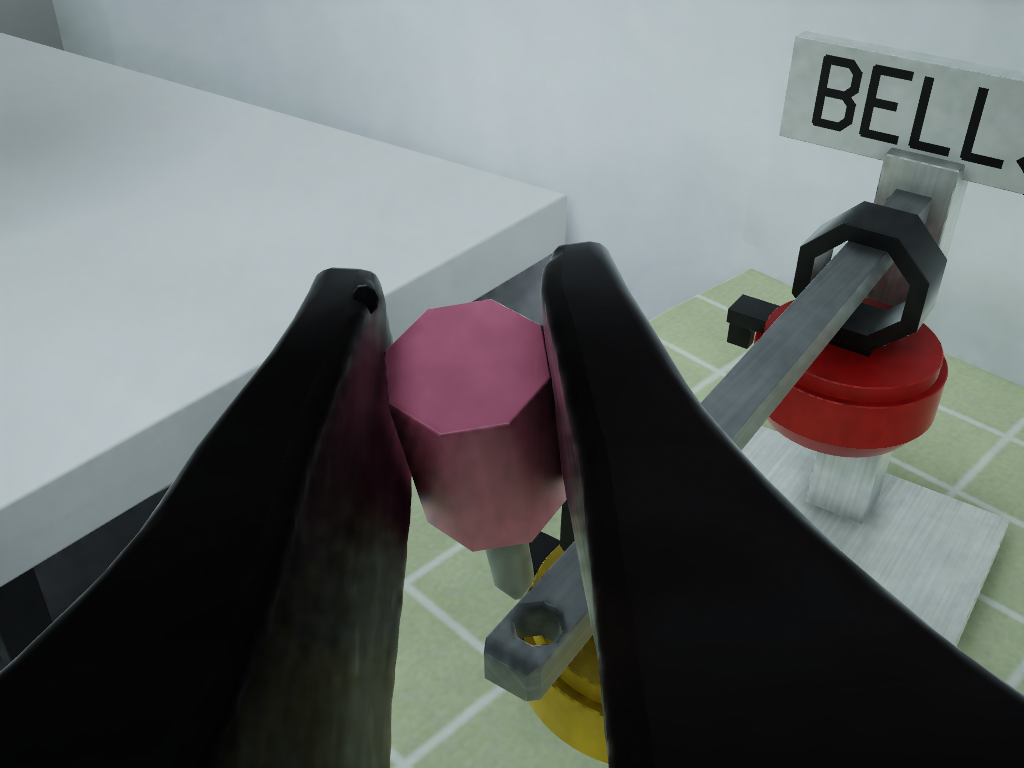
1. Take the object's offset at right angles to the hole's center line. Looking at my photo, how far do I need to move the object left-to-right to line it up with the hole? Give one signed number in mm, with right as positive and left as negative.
+2.8 mm
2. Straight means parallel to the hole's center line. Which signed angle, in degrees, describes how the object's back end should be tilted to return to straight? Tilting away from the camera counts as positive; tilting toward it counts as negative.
+18°
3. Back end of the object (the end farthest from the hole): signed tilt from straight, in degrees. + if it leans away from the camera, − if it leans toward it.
-18°
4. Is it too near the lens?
Yes
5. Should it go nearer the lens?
No
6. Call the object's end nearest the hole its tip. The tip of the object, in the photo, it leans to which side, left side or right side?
right
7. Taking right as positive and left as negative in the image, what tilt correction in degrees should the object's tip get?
-6°
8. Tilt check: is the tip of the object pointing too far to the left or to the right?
right
